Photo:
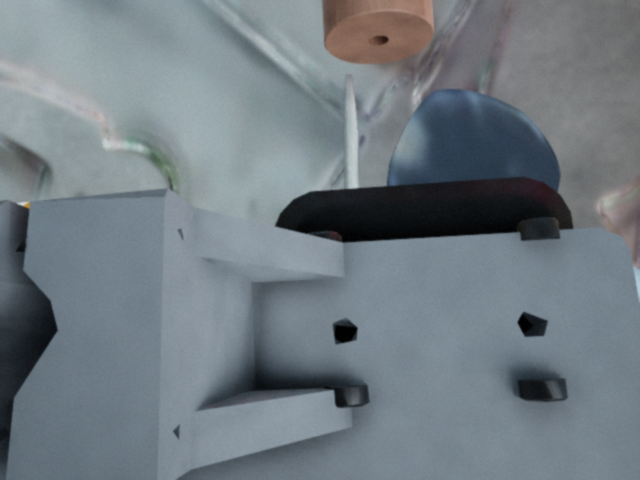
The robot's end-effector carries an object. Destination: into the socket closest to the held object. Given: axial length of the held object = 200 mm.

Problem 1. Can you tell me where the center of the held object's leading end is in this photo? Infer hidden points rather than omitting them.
x=348, y=75
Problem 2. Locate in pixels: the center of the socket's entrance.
x=378, y=40
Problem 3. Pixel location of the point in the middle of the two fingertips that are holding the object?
x=366, y=442
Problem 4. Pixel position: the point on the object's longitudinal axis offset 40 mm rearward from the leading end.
x=351, y=173
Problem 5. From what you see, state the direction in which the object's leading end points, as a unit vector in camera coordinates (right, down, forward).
[-0.02, -0.99, 0.16]
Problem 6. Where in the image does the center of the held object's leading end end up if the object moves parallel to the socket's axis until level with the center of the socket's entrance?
x=347, y=53
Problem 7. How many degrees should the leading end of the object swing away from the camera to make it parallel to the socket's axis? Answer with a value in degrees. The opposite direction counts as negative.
-4
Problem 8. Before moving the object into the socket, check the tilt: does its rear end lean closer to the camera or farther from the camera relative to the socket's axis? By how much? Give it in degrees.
closer, 4°
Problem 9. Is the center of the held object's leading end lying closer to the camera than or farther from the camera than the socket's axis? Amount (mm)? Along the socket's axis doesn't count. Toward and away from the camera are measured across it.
farther, 8 mm
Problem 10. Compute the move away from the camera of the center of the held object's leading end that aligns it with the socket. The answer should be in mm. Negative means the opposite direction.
-8
